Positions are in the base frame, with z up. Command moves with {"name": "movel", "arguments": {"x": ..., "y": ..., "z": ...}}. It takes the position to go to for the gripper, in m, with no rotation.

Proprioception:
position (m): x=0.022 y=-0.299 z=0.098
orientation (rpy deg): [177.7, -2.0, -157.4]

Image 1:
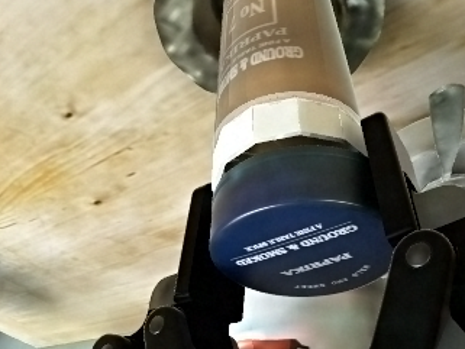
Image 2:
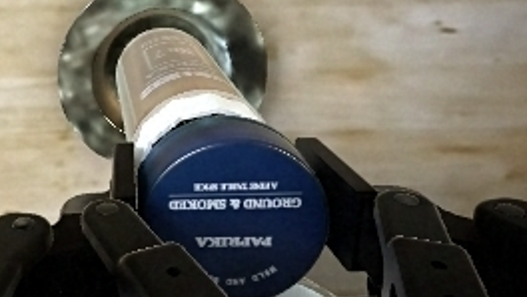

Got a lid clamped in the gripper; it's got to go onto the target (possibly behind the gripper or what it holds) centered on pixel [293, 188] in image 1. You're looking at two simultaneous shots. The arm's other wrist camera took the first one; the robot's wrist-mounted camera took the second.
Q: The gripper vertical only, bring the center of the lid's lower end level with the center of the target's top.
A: {"name": "movel", "arguments": {"x": 0.022, "y": -0.299, "z": 0.092}}
